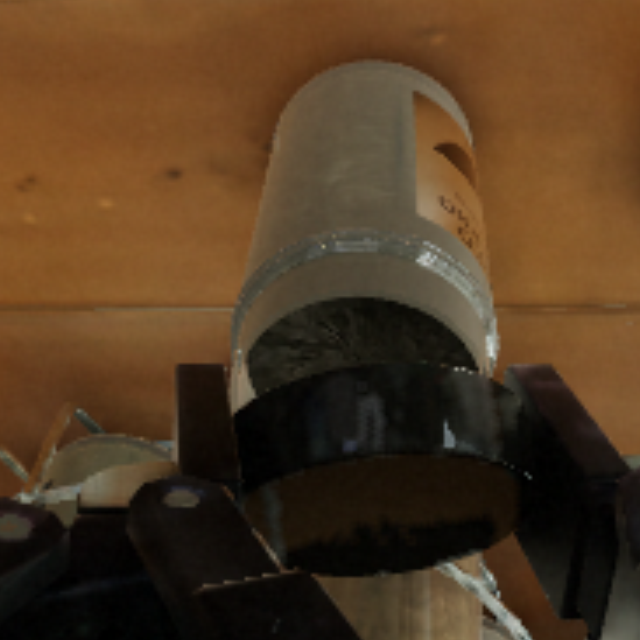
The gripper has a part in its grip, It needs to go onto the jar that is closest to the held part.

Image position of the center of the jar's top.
(360, 400)
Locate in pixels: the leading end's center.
(372, 441)
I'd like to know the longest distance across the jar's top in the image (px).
263 px
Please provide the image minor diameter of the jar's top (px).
207 px
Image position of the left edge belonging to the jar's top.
(228, 393)
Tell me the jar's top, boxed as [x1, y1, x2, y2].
[228, 289, 491, 498]
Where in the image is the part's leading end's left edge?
(217, 451)
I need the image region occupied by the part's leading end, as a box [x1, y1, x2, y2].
[217, 361, 526, 504]
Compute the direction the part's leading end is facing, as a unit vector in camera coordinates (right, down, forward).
[0.00, -0.80, 0.61]
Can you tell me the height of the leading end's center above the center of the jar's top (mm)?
12.4 mm
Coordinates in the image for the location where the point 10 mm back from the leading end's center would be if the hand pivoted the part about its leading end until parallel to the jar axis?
(370, 488)
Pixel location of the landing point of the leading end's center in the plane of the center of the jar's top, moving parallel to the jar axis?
(375, 388)
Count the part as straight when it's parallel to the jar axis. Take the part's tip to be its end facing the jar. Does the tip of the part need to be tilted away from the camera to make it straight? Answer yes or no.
yes
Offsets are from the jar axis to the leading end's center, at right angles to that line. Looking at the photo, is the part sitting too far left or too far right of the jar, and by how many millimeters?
Too far right, 2.2 mm
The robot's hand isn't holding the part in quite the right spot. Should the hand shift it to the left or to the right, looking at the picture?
It should shift it to the left.
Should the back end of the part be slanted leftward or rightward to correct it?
It should be slanted leftward.
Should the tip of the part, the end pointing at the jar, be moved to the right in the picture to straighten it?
Yes
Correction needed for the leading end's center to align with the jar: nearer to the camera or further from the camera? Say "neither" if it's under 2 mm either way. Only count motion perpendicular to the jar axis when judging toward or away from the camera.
further
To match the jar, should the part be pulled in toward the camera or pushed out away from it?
Pushed out
